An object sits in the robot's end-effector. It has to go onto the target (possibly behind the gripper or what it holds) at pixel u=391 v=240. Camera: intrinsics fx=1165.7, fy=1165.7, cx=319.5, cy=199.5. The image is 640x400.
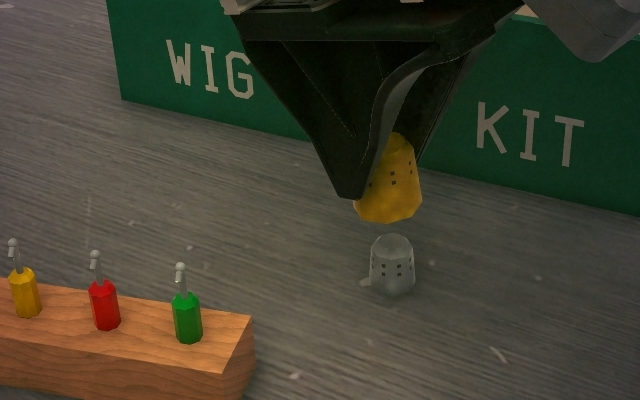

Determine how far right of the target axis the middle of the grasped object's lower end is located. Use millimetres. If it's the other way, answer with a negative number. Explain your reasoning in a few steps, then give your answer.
Leading end at (387, 204), target at (391, 240)
Gap along the axis ≈ 18.4 mm
Pushed straight on, it lands at (388, 242)
Its miss has a component of 3.5 px left
Scale that way ≈ 2.51 px/mm
Offset = 3.5 / 2.51 = 1.4 mm
=> -1.4
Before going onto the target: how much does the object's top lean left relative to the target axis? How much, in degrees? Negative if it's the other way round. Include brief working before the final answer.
Leading end at (387, 204)
20 mm back along its center line: (382, 161)
If it were straight, that would be at (387, 161)
The difference has a component of 5.2 px left
At about 2.63 px/mm, that's 5.2 / 2.63 = 2.0 mm
Its top leans asin(2.0 / 20) = 6° that way, so its leading end points right
=> 6
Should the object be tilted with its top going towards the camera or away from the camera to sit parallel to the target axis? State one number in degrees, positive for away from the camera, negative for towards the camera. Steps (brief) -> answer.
If it were straight, the object would be seen about 55° from end-on
It's seen about 57° from end-on
Its top leans 57 - 55 = 2° away from the camera, so its leading end points towards the camera
=> -2
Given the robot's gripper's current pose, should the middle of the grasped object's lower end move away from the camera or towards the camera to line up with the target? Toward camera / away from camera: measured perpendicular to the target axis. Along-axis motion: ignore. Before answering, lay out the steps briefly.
Leading end at (387, 204), target at (391, 240)
Gap along the axis ≈ 18.4 mm
Pushed straight on, it lands at (388, 242)
Its miss has a component of 1.9 px towards the camera
Scale that way ≈ 1.48 px/mm
Offset = 1.9 / 1.48 = 1.3 mm
=> Away
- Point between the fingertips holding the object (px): (393, 181)
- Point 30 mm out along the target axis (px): (391, 178)
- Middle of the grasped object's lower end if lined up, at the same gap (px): (391, 202)
